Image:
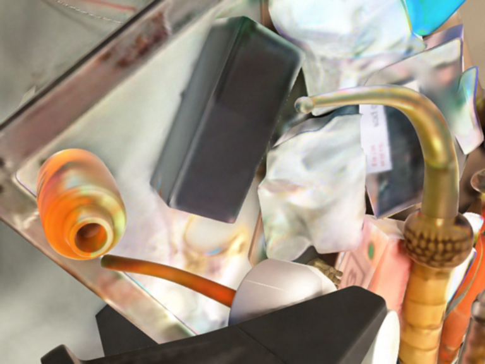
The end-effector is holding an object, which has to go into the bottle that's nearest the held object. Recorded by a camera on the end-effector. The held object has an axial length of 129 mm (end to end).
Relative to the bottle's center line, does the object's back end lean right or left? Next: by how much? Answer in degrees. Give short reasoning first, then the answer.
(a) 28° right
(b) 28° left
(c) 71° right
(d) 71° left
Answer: Leading end at [106, 261]
50 mm back along its center line: [182, 283]
If it were straight, that would be at [127, 321]
The difference has a component of 65.4 px right
At about 2.8 px/mm, that's 65.4 / 2.8 = 23.4 mm
Its back end leans asin(23.4 / 50) = 28° that way, so its leading end points left
=> a

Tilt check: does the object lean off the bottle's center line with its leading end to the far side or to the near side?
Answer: Far side

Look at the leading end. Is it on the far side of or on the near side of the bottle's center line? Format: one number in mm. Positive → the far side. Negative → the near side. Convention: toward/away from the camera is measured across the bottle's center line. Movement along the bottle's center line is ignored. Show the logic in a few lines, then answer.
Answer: Leading end at [106, 261], bottle at [91, 237]
Gap along the axis ≈ 11.7 mm
Pushed straight in, it lands at [102, 250]
Its miss has a component of 16.1 px to the far side
Scale that way ≈ 1.9 px/mm
Offset = 16.1 / 1.9 = 8.5 mm
=> 8.5
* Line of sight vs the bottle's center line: 24°
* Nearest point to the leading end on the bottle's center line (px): [94, 247]
